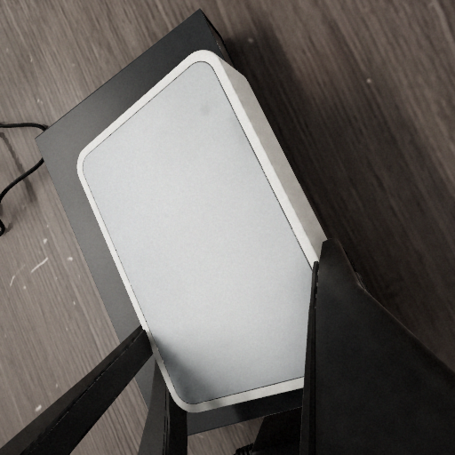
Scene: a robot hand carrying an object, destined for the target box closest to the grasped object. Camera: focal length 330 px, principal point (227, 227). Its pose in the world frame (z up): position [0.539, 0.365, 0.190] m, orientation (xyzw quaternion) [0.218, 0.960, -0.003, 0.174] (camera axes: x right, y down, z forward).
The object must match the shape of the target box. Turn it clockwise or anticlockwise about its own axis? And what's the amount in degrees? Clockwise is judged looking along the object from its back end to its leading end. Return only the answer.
1.0° clockwise
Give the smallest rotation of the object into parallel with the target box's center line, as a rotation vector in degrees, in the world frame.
[-1, -7, 0]
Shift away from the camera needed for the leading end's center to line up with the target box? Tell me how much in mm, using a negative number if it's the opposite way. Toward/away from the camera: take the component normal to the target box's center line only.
22.9
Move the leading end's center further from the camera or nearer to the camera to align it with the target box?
further
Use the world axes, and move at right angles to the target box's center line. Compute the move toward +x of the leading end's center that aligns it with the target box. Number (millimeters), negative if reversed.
21.9
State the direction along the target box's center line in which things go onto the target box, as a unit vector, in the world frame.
[0.00, 0.00, -1.00]
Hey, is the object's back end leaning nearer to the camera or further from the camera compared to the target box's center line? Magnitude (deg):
6.9° further
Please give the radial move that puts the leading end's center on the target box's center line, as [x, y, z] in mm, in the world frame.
[21.9, -6.8, 0.0]
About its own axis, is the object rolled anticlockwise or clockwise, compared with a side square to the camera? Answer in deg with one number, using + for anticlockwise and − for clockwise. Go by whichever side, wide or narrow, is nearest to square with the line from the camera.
11.0
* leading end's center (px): (223, 236)
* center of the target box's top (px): (179, 241)
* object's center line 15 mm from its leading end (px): (203, 241)
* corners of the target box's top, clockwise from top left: (32, 137), (199, 5), (384, 387), (161, 444)
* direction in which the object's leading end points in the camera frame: [0.44, -0.10, 0.89]
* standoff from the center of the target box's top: 6.8 mm
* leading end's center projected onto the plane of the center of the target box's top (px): (229, 234)
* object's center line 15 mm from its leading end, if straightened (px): (208, 240)
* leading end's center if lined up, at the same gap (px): (171, 243)
